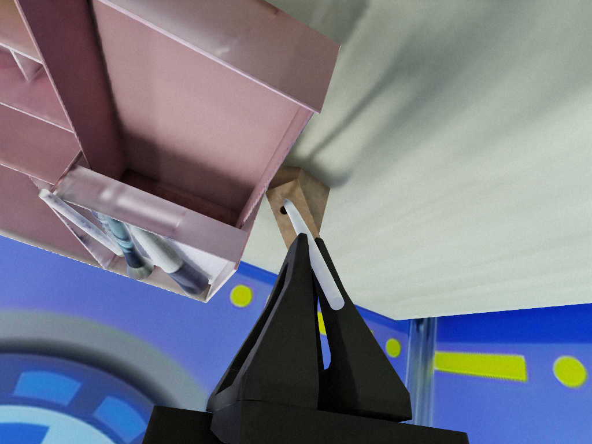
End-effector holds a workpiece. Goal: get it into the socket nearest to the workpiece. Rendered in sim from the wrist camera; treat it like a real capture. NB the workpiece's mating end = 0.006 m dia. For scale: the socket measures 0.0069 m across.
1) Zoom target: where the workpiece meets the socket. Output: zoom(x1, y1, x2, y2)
zoom(230, 140, 330, 240)
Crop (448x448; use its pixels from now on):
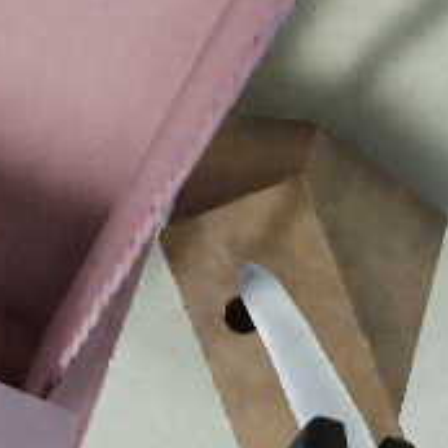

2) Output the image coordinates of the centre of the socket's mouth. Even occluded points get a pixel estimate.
(242, 314)

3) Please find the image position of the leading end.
(249, 271)

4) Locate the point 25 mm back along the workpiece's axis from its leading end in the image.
(268, 309)

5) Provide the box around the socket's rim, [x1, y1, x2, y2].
[222, 294, 262, 333]

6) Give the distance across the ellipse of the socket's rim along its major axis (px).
40 px

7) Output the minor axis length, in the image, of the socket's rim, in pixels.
39 px

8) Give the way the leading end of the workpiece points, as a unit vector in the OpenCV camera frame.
[-0.15, -0.30, 0.94]

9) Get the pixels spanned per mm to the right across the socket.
5.9

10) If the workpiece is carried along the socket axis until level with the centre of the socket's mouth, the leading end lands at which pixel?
(248, 272)

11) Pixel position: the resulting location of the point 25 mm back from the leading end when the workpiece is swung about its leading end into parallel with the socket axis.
(250, 260)

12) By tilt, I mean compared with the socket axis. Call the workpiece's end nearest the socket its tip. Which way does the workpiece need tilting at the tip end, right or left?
Right

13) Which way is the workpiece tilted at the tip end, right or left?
Left

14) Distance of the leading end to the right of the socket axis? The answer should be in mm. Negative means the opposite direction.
+1

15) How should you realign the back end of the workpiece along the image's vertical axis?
Tilt it up

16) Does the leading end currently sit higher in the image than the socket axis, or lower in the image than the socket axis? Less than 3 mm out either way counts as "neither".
higher

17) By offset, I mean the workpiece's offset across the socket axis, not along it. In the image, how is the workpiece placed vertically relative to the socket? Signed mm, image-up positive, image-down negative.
+7 mm
